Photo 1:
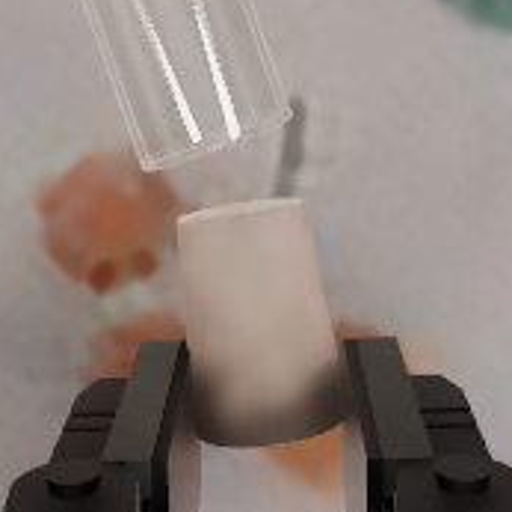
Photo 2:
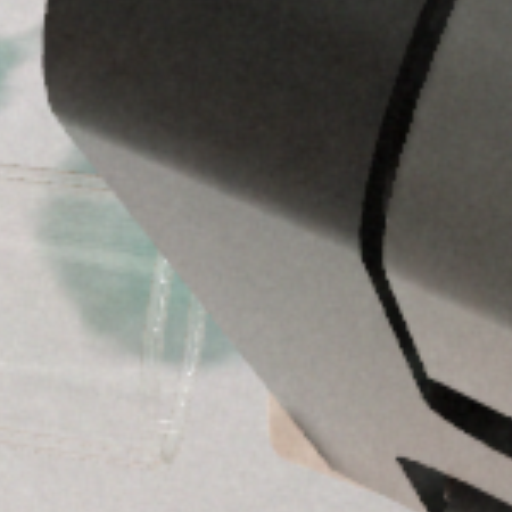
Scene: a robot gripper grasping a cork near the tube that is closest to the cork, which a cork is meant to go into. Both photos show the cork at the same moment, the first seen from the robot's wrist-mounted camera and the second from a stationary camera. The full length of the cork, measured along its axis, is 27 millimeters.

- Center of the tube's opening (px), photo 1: (218, 144)
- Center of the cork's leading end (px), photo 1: (240, 208)
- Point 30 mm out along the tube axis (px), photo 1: (299, 371)
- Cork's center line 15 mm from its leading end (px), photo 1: (258, 328)
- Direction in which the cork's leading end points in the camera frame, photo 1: [-0.15, -0.99, -0.06]
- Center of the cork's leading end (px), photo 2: (305, 341)
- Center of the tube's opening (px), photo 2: (184, 328)
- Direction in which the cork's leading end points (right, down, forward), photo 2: [-0.91, -0.21, 0.36]
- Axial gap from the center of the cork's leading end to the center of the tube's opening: 8 mm
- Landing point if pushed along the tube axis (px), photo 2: (184, 324)
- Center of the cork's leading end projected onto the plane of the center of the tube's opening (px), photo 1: (217, 144)
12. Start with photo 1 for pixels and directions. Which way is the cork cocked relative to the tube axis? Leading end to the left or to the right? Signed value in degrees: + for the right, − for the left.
+11
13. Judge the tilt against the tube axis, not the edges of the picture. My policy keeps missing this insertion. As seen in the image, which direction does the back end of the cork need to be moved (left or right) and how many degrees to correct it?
Right, 11 degrees
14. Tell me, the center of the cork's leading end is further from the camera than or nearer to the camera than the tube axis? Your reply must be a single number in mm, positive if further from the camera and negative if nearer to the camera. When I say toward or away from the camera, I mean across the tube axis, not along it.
0
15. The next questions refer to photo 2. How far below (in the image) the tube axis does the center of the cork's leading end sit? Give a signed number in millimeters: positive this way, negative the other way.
0
